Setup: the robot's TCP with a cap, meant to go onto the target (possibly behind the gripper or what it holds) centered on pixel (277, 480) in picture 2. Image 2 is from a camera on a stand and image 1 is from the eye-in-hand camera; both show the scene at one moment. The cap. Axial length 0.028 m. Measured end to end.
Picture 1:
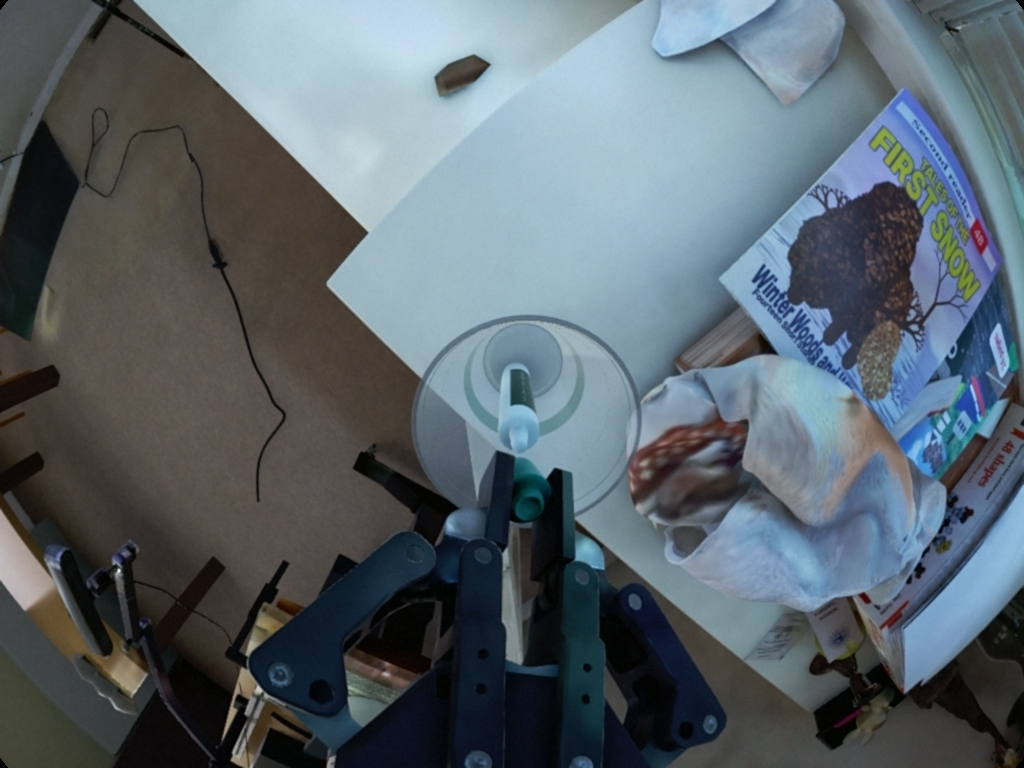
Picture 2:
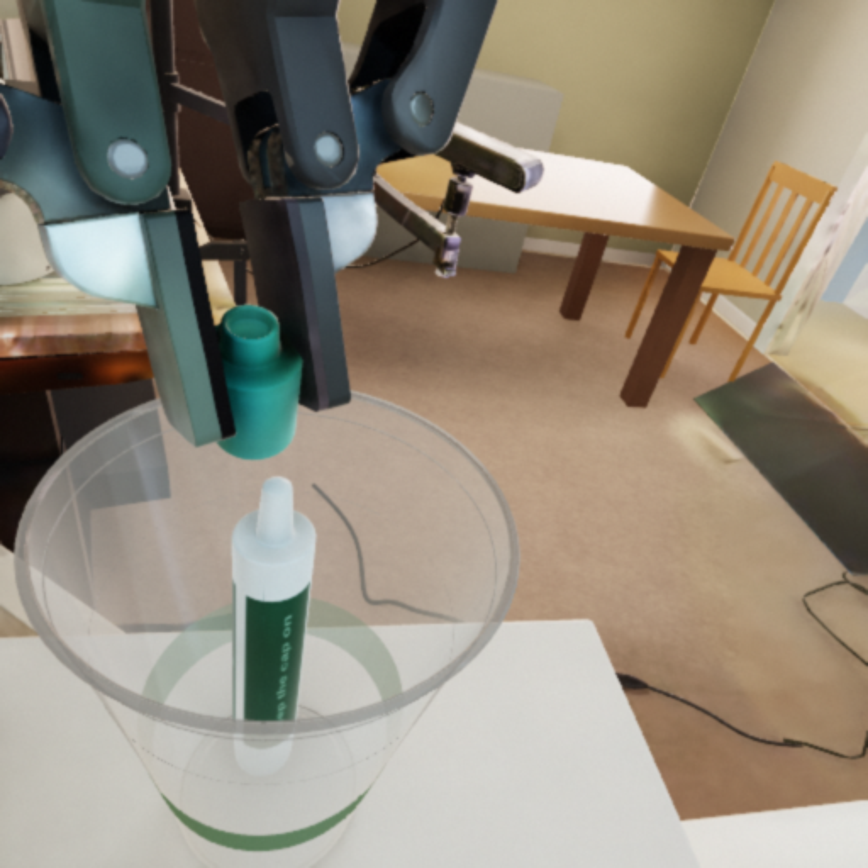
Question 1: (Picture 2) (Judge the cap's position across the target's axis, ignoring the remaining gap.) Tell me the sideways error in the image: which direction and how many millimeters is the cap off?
Left, 5 mm
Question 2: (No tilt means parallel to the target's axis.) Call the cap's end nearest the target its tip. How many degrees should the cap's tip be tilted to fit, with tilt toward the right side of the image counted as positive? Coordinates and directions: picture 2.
-2°
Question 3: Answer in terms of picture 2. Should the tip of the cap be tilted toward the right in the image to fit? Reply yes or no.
no
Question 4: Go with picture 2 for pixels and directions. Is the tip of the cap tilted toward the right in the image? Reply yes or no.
yes
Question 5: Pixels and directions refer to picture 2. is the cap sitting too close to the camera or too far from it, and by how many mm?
too far from the camera, 7 mm
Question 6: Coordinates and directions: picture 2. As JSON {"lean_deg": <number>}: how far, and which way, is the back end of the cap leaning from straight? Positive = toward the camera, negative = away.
{"lean_deg": 13}
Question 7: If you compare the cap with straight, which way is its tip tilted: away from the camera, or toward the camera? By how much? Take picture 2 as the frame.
Away from the camera, 13 degrees
